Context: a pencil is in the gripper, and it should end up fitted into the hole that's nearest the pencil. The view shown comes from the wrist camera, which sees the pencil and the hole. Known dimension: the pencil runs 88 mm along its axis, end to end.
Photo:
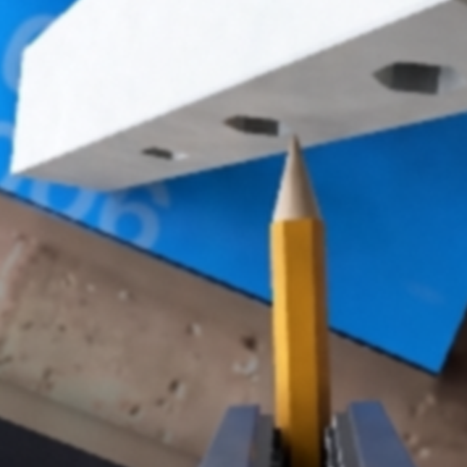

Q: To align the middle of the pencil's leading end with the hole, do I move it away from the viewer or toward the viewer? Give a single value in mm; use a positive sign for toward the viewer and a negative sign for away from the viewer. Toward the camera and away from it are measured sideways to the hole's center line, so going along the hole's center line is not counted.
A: -3.5
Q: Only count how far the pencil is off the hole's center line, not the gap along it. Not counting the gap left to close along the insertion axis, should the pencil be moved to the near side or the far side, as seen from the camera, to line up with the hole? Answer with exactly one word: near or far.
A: far
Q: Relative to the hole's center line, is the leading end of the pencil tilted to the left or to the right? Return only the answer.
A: left
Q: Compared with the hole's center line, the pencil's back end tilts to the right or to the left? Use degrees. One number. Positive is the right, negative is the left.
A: 8
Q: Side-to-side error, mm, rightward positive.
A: 5.3 mm
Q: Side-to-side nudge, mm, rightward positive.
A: -5.3 mm
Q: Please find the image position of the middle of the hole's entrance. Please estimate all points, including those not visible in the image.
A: (258, 126)
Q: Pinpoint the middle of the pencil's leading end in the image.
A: (294, 135)
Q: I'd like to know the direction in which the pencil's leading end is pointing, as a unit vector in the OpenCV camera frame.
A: [-0.03, -1.00, -0.03]
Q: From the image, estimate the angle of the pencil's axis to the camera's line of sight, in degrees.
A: 76
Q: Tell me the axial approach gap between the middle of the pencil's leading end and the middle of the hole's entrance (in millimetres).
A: 1.5
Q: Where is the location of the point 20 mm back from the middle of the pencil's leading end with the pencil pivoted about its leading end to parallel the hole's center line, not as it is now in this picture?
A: (278, 279)
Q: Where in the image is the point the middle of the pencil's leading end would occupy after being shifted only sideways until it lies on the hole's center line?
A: (256, 137)
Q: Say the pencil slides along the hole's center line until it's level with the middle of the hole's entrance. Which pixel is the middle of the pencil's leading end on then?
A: (295, 124)
